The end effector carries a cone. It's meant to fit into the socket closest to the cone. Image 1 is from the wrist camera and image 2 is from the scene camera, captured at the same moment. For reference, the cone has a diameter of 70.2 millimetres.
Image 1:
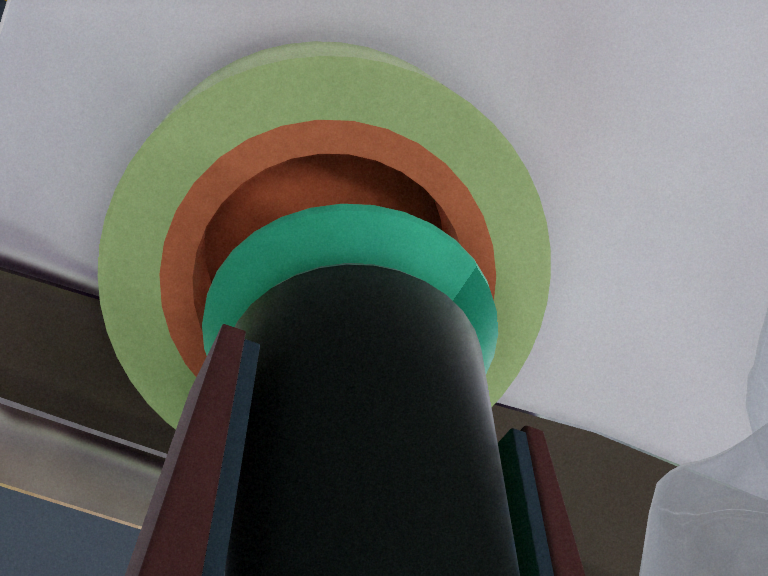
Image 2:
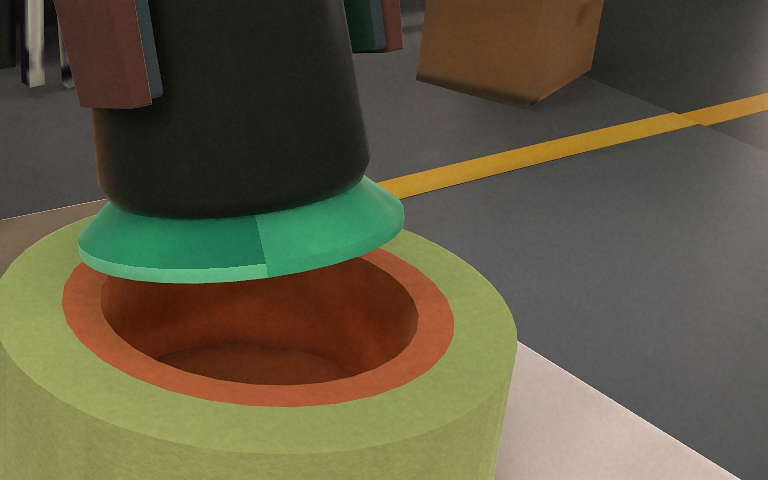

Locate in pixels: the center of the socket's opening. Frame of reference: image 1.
(332, 290)
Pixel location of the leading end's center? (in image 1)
(351, 333)
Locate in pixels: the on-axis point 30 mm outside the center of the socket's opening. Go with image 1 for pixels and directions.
(339, 340)
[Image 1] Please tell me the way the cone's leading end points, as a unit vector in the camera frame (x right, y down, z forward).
[-0.05, -0.57, 0.82]
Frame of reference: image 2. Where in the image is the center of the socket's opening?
(261, 301)
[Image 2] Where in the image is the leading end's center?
(243, 232)
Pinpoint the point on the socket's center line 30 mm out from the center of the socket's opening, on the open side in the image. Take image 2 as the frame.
(272, 179)
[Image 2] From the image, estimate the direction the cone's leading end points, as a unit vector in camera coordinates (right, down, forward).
[0.07, 0.96, 0.28]
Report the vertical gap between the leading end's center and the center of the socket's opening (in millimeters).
17.5 mm
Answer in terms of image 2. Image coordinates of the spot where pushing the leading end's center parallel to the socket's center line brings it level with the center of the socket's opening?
(237, 302)
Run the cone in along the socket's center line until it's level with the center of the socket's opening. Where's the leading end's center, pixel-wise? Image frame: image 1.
(345, 304)
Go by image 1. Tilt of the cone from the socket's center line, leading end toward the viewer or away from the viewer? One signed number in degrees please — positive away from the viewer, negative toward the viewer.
-13
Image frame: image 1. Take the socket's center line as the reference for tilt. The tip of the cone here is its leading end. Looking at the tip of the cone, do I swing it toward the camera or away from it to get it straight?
Away
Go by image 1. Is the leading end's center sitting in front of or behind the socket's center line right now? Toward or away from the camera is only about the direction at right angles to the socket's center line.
Behind
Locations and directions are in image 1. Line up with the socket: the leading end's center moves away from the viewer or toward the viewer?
Toward
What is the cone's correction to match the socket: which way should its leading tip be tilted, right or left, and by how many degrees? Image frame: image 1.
Left, 6 degrees
